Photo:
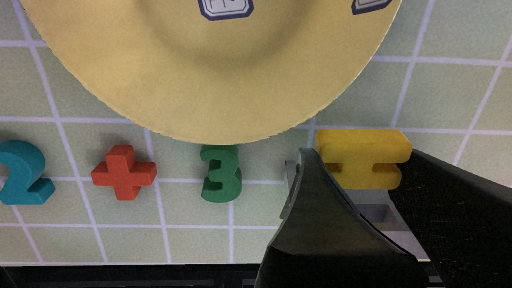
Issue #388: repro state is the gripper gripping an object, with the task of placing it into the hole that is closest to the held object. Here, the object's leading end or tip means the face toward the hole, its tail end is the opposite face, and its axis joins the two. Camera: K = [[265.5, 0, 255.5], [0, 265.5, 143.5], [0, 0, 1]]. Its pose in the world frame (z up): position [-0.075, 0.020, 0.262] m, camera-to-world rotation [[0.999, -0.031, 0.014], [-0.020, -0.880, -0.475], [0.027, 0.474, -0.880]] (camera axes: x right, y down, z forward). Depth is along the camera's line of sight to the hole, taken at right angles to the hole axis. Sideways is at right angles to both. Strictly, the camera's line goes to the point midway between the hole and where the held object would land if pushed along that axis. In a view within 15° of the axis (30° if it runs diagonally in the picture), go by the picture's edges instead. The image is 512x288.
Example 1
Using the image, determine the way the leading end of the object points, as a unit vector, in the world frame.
[-0.01, -1.00, -0.08]
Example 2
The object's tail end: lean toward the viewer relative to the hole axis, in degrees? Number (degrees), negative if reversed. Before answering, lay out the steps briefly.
If it were straight, the object would be seen about 56° from end-on
It's seen about 51° from end-on
Its tail end leans 56 - 51 = 5° toward the viewer, so its leading end points away from the viewer
=> 5
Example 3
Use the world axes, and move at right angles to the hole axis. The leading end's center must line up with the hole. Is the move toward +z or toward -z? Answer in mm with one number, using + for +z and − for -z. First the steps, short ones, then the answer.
Move to the right ≈ 3.5 mm, along [0.90, 0.00, 0.43]
Move away from the viewer ≈ 2.6 mm, along [0.43, 0.00, -0.90]
z: 3.5 × 0.43 + 2.6 × -0.9 = -0.8 mm
=> -0.8
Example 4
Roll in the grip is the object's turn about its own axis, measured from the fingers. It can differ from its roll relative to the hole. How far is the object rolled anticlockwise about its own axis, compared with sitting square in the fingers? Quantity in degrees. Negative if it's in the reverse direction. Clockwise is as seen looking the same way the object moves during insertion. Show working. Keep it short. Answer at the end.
Across its leading end, its midline runs from (312, 180) to (391, 181)
Square in the fingers, that would run from (312, 182) to (390, 179)
So it's rolled about 3° clockwise
=> -3
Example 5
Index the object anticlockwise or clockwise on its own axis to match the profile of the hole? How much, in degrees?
0°
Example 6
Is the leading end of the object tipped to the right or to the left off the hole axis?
Left
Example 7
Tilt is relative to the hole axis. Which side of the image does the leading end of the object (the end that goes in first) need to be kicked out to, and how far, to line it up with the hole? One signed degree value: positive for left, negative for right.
-3°
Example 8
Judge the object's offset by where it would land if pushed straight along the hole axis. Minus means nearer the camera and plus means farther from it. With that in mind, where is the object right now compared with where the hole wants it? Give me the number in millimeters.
-2.6 mm
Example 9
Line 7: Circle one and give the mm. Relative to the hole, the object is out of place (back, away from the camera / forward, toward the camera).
Forward, toward the camera, 2.6 mm
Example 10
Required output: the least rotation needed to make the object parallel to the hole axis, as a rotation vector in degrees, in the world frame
[-5, 0, 1]
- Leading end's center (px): (351, 181)
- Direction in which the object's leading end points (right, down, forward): [0.01, 0.84, 0.55]
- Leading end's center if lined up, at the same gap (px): (361, 179)
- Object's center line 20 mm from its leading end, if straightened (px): (359, 138)
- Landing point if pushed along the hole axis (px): (345, 214)
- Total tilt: 5°
